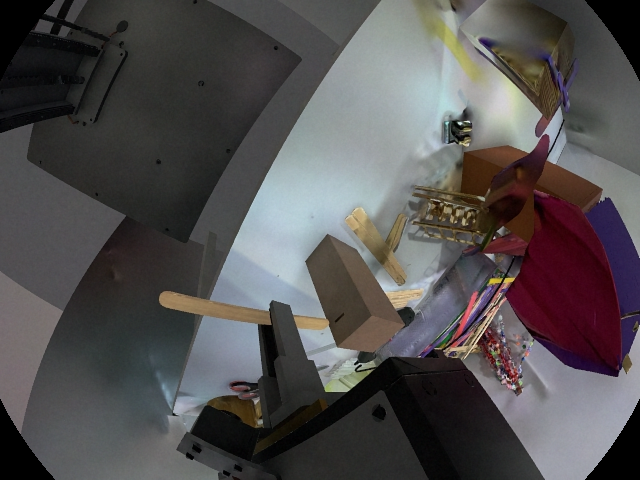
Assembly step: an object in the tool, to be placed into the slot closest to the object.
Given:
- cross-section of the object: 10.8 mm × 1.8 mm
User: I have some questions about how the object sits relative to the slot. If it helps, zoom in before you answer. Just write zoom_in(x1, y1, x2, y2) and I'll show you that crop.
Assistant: zoom_in(270, 280, 370, 380)
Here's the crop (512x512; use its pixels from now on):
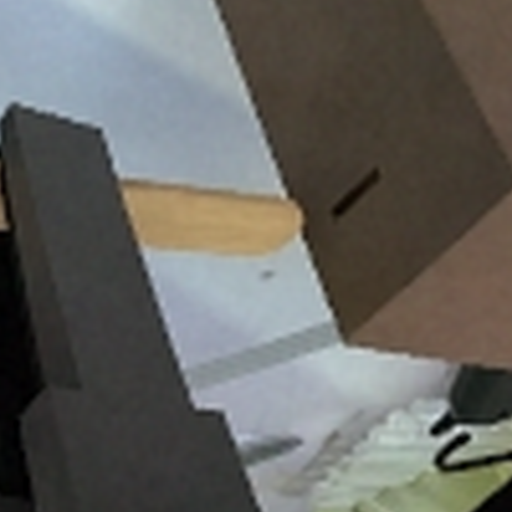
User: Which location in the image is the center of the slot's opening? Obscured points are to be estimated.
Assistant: [355, 194]
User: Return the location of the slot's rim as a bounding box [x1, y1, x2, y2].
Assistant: [328, 165, 382, 223]
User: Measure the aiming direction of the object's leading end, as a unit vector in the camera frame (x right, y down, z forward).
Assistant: [0.75, 0.28, 0.59]
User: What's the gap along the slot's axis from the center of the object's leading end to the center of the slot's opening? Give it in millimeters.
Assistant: 2.7 mm
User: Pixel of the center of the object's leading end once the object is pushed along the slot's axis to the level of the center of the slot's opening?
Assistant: [309, 233]
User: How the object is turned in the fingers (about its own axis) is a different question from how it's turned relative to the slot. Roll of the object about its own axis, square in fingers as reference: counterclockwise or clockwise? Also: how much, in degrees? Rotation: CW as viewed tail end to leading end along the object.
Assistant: Counterclockwise, 7.4 deg
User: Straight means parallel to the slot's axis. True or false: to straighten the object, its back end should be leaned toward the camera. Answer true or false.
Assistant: false
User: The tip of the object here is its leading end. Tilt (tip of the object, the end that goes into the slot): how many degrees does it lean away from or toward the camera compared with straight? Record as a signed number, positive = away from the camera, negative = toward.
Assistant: 2.8°
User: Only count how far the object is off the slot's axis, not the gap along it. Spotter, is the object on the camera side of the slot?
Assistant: No
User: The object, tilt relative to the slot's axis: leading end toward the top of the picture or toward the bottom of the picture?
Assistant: Up
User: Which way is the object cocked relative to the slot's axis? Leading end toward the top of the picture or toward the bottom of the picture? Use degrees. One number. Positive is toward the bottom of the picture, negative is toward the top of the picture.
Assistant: -6.8
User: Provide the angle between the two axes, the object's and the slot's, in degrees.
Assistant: 7.4 deg
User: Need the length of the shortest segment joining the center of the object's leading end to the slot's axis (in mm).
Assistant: 10.8 mm
